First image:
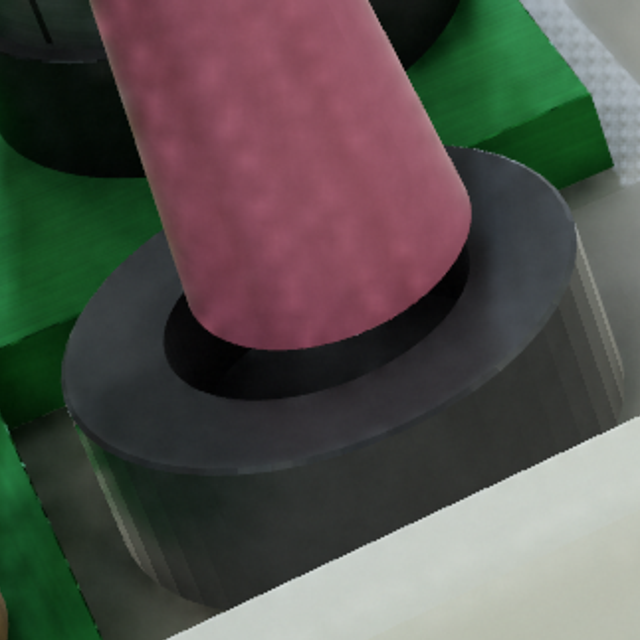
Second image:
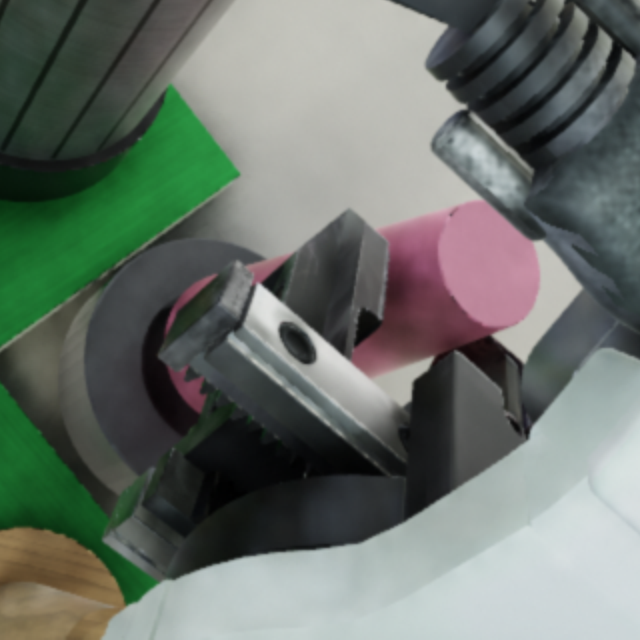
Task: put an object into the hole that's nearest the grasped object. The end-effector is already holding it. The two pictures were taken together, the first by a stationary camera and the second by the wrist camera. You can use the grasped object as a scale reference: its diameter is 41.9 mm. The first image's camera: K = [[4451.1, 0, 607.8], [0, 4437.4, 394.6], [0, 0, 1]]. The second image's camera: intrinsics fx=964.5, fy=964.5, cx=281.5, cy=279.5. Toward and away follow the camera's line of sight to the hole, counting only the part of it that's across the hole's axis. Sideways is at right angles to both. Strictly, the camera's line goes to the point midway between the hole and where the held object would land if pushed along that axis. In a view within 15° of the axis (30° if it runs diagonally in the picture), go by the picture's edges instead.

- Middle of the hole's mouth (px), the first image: (316, 299)
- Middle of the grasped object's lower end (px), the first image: (328, 248)
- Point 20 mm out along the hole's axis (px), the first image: (272, 185)
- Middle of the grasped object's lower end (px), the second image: (235, 348)
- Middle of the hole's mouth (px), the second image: (218, 366)
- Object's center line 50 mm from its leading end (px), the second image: (333, 316)
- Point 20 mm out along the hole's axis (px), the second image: (250, 349)
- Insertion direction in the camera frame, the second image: [-0.46, 0.30, 0.84]
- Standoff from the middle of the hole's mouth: 6.1 mm
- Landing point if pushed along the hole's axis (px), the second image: (226, 353)
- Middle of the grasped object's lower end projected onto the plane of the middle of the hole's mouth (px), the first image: (341, 283)
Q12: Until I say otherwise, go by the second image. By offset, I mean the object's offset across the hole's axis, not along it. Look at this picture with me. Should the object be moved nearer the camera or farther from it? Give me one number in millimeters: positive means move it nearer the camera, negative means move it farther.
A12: +3.9 mm
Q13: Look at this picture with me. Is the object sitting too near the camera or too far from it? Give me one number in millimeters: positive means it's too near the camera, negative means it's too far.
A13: -3.9 mm
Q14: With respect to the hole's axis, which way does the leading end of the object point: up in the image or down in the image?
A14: Up
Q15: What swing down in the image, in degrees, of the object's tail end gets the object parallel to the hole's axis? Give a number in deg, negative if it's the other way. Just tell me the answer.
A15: -5.0
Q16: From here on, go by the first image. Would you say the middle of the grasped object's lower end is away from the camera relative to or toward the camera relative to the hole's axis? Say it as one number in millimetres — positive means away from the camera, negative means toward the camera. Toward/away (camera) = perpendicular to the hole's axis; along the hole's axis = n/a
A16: 1.8
